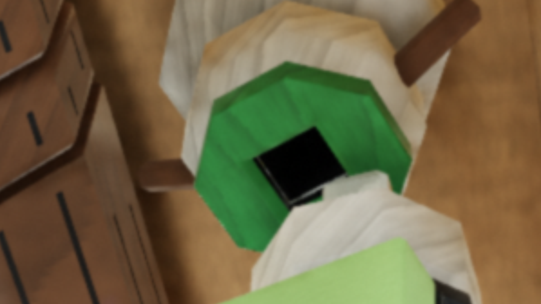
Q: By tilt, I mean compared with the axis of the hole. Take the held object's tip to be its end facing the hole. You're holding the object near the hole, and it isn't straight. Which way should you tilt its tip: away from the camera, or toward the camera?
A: away

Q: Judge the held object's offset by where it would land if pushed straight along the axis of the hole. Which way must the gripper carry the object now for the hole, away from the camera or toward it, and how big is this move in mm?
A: Toward the camera, 2.1 mm.

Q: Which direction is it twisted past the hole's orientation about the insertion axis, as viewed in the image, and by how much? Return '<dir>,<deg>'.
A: clockwise,14

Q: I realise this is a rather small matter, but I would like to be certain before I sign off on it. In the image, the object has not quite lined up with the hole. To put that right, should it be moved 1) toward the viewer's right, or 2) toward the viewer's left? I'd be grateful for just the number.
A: 2
